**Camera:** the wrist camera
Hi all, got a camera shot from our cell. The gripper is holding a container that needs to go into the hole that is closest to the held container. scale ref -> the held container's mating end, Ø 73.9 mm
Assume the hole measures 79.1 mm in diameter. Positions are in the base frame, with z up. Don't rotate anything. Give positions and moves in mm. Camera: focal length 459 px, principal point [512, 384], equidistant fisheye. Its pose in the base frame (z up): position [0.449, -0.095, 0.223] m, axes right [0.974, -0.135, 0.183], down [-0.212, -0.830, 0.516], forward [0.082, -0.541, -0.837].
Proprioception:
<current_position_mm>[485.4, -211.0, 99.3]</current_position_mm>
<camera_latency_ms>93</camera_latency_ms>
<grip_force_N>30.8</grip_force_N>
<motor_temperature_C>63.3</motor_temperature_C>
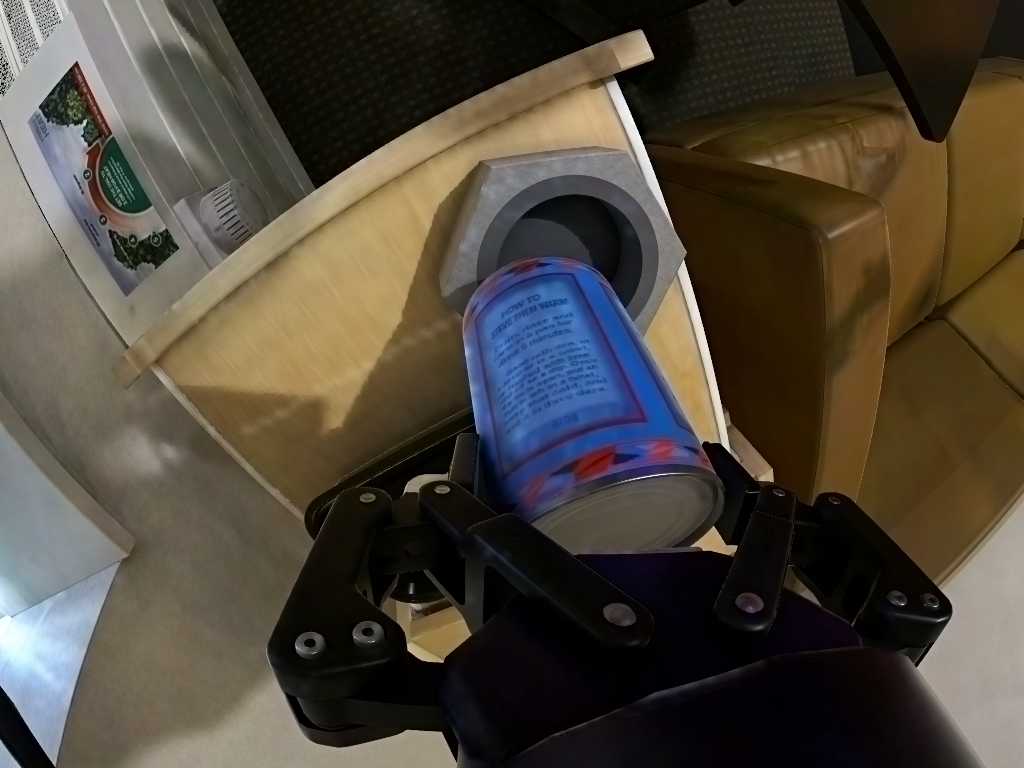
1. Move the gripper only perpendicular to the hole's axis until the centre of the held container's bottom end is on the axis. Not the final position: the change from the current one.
[24.6, 14.0, 0.0]
